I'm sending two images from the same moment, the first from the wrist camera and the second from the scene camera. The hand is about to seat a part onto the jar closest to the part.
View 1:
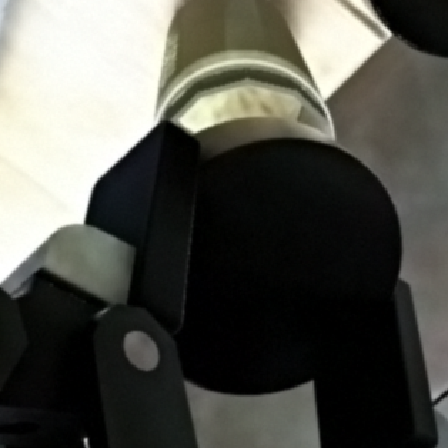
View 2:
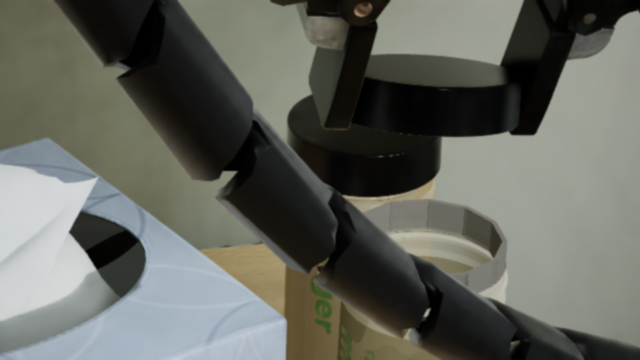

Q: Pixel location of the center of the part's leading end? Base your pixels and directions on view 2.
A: (426, 117)
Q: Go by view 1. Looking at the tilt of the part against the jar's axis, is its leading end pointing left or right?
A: Left
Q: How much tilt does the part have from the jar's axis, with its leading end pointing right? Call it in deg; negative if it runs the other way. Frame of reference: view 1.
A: -14
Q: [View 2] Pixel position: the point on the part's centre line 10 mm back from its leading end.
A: (428, 81)
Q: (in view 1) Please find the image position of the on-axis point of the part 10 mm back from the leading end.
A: (270, 270)
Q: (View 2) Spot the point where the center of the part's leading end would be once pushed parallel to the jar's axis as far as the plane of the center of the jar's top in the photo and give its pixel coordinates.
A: (417, 237)
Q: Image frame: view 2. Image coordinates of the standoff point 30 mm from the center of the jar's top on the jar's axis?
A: (434, 142)
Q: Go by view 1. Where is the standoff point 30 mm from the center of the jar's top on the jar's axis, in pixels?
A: (259, 234)
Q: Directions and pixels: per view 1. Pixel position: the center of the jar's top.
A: (247, 168)
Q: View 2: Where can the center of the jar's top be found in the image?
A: (428, 236)
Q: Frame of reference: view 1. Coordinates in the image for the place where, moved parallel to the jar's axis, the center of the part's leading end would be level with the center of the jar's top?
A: (238, 160)
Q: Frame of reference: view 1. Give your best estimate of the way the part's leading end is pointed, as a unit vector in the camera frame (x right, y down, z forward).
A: [-0.41, -0.26, 0.88]
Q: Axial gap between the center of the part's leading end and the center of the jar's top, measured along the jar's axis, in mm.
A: 38 mm
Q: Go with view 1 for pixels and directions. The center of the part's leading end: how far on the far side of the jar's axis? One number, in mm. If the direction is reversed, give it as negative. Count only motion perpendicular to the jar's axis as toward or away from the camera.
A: -2
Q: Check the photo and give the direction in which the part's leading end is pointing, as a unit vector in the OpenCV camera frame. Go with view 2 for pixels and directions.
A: [-0.06, 0.97, 0.23]
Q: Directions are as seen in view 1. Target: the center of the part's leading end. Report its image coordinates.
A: (252, 247)
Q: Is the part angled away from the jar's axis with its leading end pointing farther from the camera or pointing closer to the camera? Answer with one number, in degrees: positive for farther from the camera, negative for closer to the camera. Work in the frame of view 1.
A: +5
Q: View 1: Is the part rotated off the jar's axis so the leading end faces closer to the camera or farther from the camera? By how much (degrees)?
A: Farther, 5°
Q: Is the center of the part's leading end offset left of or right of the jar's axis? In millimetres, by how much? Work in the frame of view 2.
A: Left, 3 mm
